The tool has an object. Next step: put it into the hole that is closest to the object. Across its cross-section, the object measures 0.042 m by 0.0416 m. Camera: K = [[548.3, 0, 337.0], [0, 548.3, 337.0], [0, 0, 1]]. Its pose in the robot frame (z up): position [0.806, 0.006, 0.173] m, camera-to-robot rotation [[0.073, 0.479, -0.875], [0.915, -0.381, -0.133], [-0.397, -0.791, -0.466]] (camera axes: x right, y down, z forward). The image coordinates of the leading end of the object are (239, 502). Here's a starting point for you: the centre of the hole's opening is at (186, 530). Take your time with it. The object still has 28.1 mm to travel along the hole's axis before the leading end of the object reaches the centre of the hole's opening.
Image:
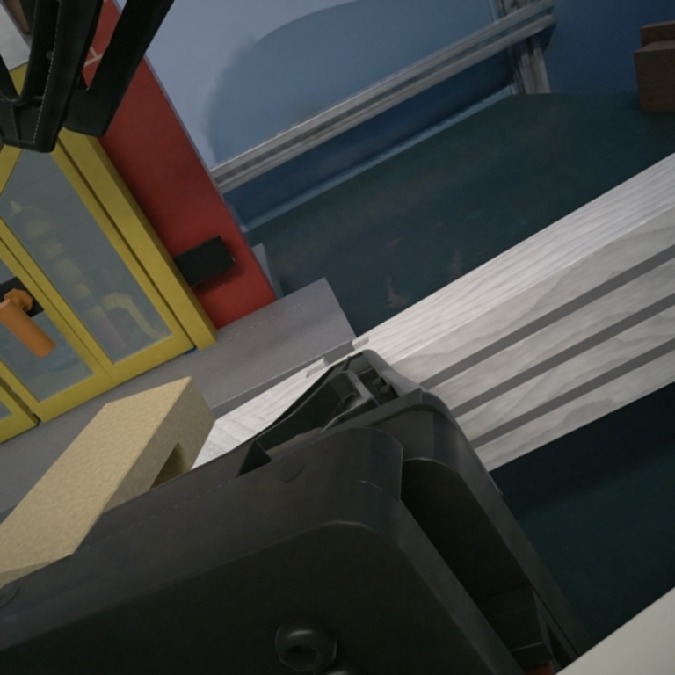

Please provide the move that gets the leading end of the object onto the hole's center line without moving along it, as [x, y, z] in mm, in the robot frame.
[-4.0, 0.7, -10.3]
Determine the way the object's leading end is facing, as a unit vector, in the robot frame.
[-0.03, -0.99, -0.17]
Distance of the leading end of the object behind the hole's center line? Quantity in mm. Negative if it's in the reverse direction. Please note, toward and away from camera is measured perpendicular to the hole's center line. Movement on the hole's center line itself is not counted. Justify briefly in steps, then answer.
Leading end at (239, 502), hole at (186, 530)
Gap along the axis ≈ 28.1 mm
Pushed straight in, it lands at (165, 520)
Its miss has a component of 18.7 px toward the viewer
Scale that way ≈ 1.85 px/mm
Offset = 18.7 / 1.85 = 10.1 mm
=> -10.1
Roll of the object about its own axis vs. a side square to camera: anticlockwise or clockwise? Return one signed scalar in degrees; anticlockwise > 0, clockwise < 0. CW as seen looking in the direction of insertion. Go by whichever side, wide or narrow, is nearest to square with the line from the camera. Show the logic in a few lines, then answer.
Across its leading end, its midline runs from (198, 454) to (277, 548)
Square to the camera, that would run from (211, 442) to (268, 565)
So it's rolled about 27° anticlockwise
=> 27
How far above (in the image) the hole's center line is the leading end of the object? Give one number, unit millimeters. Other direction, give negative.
4.5
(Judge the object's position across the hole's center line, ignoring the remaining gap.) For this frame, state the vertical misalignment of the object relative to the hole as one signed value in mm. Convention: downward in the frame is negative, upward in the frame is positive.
+4.5 mm
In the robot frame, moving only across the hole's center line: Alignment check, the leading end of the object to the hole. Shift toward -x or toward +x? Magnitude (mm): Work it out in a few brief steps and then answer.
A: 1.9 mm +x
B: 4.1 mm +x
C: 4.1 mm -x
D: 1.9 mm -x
Move toward the bottom of the picture ≈ 4.5 mm, along [0.69, -0.12, -0.72]
Move away from the viewer ≈ 10.1 mm, along [-0.71, 0.12, -0.70]
x: 4.5 × 0.69 + 10.1 × -0.71 = -4.1 mm
=> C
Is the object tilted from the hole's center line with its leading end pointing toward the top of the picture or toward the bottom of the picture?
Down
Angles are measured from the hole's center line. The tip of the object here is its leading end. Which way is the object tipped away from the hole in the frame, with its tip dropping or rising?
dropping
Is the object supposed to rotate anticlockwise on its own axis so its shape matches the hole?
Yes
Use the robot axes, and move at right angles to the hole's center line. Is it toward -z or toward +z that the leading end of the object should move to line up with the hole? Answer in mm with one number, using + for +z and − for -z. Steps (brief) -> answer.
Move toward the bottom of the picture ≈ 4.5 mm, along [0.69, -0.12, -0.72]
Move away from the viewer ≈ 10.1 mm, along [-0.71, 0.12, -0.70]
z: 4.5 × -0.72 + 10.1 × -0.7 = -10.3 mm
=> -10.3
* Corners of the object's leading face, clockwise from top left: (215, 420), (285, 507), (266, 599), (176, 496)
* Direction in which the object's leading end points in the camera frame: [-0.84, 0.49, 0.23]
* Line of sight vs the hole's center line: 55 deg
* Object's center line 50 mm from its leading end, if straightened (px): (387, 465)
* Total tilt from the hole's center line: 12 deg
